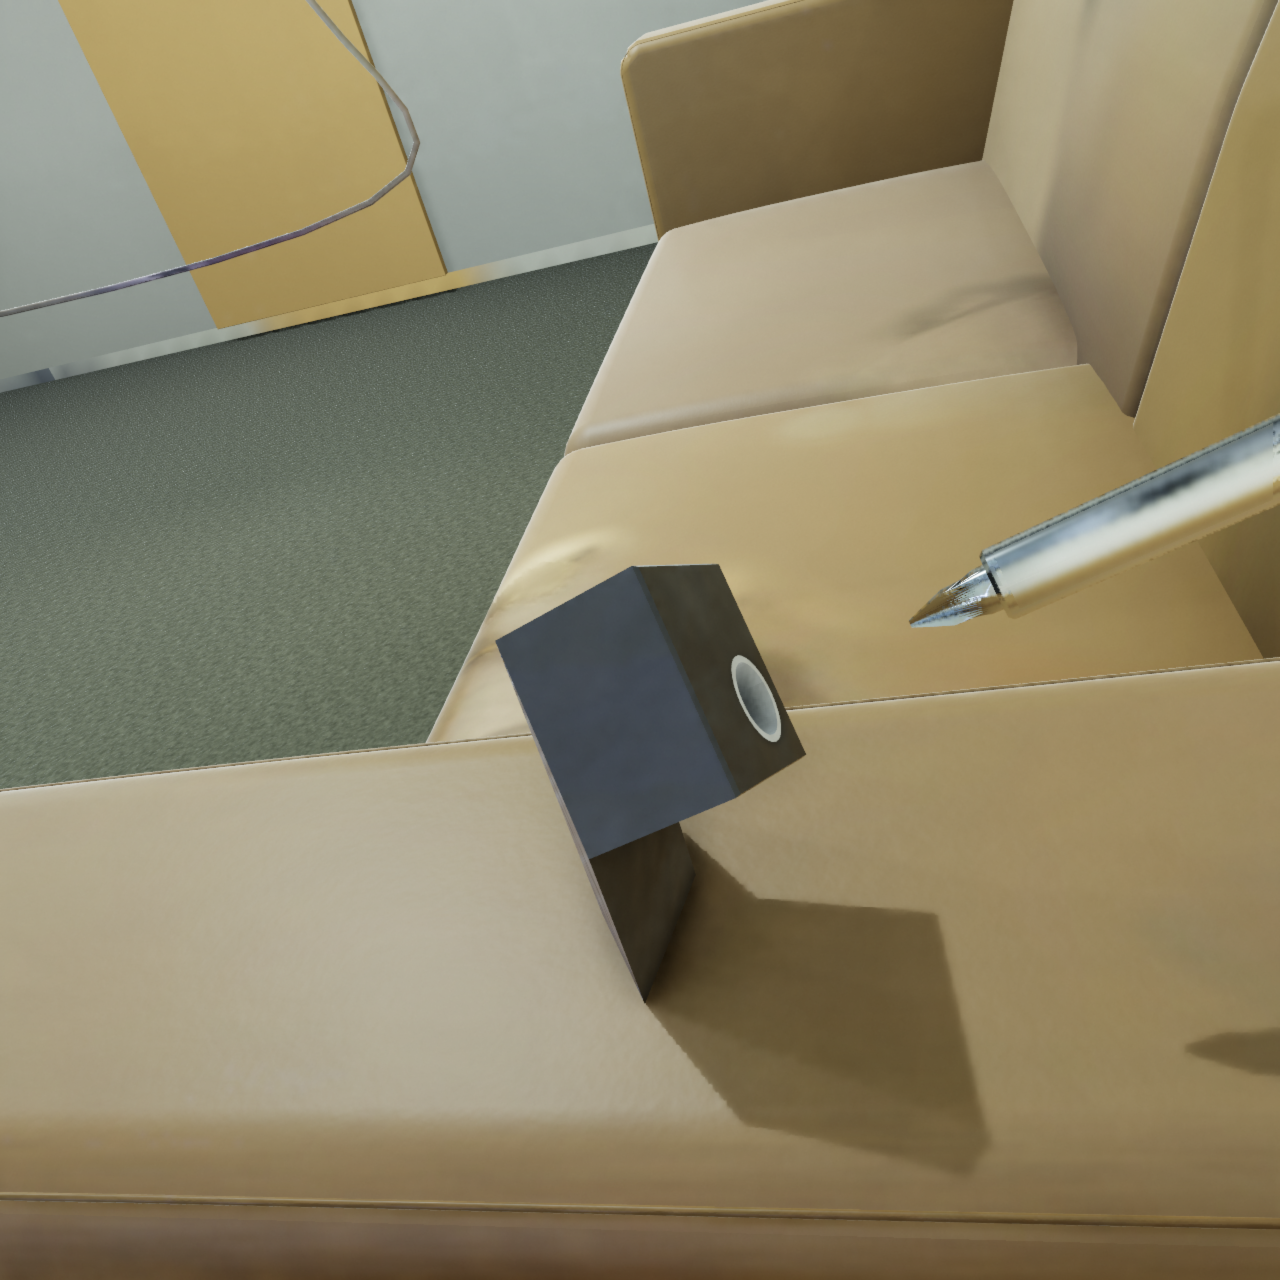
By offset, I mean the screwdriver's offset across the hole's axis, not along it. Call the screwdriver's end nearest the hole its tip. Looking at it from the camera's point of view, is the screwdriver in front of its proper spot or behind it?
front
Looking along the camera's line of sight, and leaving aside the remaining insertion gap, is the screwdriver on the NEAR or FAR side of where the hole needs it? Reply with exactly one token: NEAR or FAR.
NEAR
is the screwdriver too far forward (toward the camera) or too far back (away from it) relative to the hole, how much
too far forward, 4 mm
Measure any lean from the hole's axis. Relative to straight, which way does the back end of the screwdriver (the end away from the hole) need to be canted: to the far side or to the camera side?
Camera side
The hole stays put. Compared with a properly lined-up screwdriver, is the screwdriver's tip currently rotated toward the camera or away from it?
The tip is rotated 5° toward the camera.
